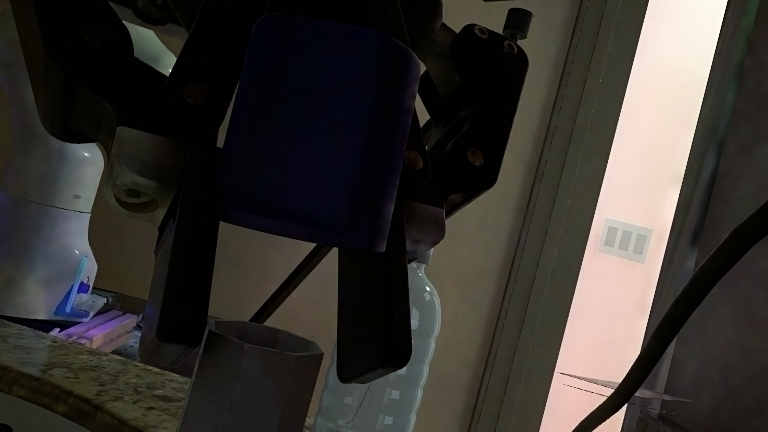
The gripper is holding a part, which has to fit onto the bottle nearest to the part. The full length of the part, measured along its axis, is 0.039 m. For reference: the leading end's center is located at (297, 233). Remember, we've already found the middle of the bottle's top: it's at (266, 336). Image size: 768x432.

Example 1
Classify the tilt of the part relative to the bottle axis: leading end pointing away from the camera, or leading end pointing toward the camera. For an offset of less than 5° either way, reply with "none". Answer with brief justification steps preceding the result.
If it were straight, the part would be seen about 89° from end-on
It's seen about 87° from end-on
Its top leans 89 - 87 = 2° toward the camera, so its leading end points away from the camera
Answer: none
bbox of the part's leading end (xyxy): [206, 214, 383, 254]
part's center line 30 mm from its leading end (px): (330, 85)
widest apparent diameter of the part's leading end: 182 px
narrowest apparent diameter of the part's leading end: 11 px
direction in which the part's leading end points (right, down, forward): [-0.22, 0.98, 0.00]
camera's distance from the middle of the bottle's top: 11.6 cm
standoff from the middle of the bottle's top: 20.8 mm
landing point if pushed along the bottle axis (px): (268, 336)
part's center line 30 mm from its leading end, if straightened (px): (338, 89)
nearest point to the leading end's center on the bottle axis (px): (295, 233)
